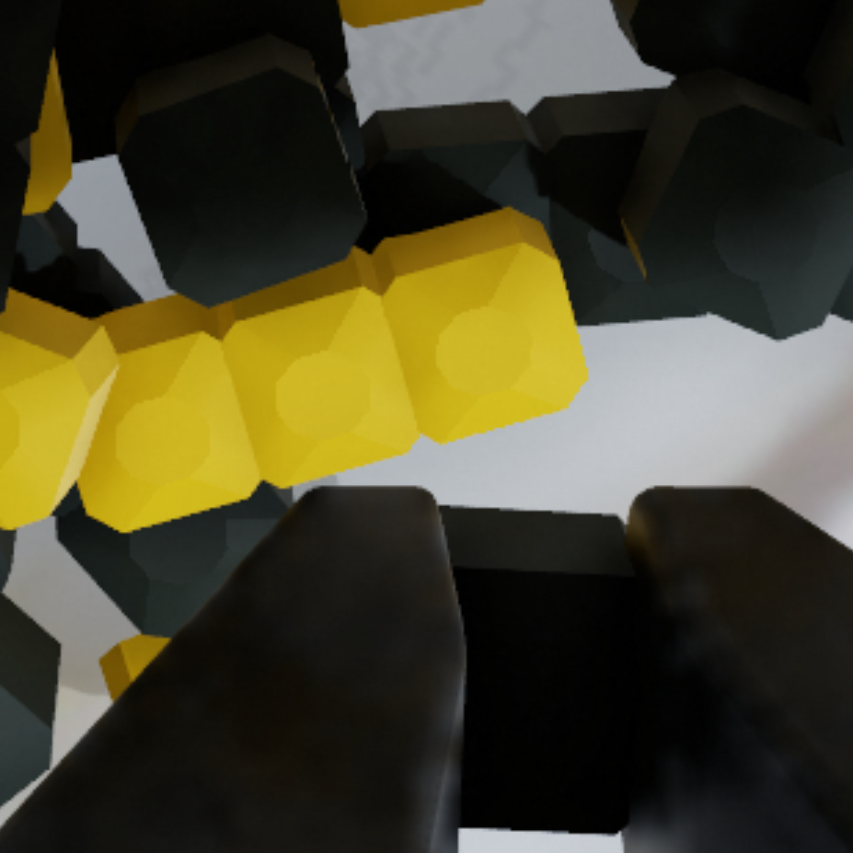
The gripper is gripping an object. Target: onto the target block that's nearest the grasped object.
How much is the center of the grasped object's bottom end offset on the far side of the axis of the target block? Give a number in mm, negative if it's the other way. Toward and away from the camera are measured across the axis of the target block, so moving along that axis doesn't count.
0
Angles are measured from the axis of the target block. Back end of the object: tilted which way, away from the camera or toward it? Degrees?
Toward the camera, 4°
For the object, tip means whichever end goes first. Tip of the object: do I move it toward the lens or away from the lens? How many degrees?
Toward the lens, 4°
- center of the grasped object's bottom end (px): [517, 633]
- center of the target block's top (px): [326, 395]
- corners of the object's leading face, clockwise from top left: [397, 502], [656, 516], [634, 762], [378, 749]
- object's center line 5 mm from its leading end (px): [530, 686]
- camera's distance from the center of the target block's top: 14.4 cm
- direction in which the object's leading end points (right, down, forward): [-0.04, -0.21, 0.98]
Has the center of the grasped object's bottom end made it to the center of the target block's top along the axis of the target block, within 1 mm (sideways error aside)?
no
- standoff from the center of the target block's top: 28 mm
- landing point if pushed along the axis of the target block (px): [428, 355]
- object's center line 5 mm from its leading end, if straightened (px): [537, 696]
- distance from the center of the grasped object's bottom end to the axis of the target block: 4 mm
